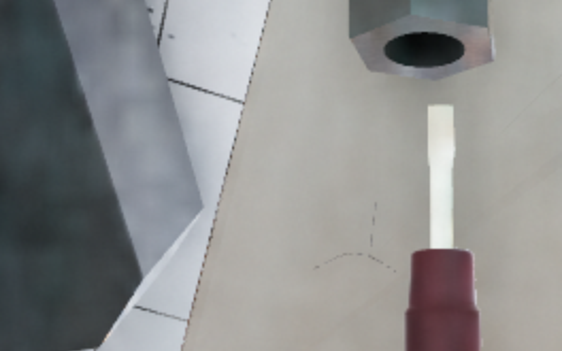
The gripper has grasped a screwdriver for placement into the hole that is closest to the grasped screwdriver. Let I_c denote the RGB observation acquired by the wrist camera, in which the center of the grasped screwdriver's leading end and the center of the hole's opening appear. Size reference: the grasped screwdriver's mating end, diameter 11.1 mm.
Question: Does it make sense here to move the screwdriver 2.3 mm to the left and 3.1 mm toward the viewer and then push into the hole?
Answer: Not yet. Swing the screwdriver's rear end 5° toward the viewer, pivoting on its leading end. Then make that move, and slide it straight in.
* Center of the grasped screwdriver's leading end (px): (440, 106)
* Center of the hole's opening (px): (424, 50)
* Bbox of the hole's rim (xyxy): [383, 31, 465, 67]
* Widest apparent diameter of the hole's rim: 82 px
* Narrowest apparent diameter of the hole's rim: 36 px
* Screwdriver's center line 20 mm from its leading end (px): (441, 237)
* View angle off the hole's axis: 65°
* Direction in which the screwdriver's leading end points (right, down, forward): [-0.01, -0.99, 0.13]
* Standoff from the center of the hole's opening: 7.6 mm
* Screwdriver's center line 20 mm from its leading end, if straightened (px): (443, 235)
